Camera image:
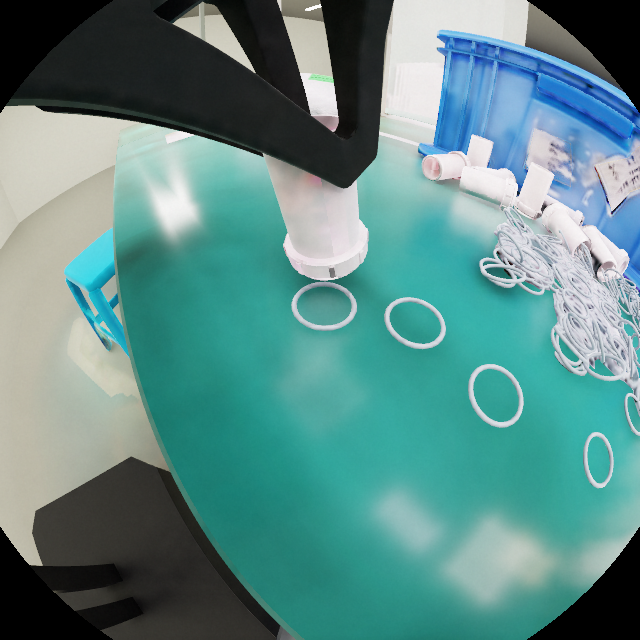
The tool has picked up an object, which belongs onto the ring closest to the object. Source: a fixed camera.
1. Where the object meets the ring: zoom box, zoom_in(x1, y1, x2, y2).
zoom_in(210, 190, 460, 440)
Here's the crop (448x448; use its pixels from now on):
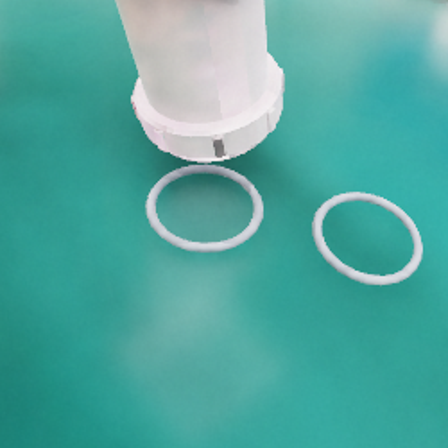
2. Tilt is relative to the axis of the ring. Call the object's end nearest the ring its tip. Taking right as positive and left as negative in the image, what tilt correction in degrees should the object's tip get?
-9°
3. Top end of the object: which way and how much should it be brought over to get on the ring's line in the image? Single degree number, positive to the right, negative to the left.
9°
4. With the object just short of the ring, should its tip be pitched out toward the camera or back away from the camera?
Out toward the camera
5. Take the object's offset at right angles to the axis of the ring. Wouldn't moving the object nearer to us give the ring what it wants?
Yes
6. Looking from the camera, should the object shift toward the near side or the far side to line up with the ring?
Near side
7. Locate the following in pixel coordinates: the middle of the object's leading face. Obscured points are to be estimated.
(212, 116)
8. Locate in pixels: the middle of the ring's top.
(205, 202)
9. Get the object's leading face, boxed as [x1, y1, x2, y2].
[152, 76, 275, 163]
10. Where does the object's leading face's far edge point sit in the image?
(213, 76)
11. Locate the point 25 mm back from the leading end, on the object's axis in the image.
(194, 18)
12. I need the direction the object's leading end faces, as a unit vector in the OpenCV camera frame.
[0.15, 0.51, 0.85]
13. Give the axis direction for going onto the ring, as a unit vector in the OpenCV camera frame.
[-0.02, 0.64, 0.77]
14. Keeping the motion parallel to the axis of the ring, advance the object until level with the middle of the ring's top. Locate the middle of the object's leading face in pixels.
(210, 153)
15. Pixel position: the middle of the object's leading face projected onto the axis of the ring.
(206, 164)
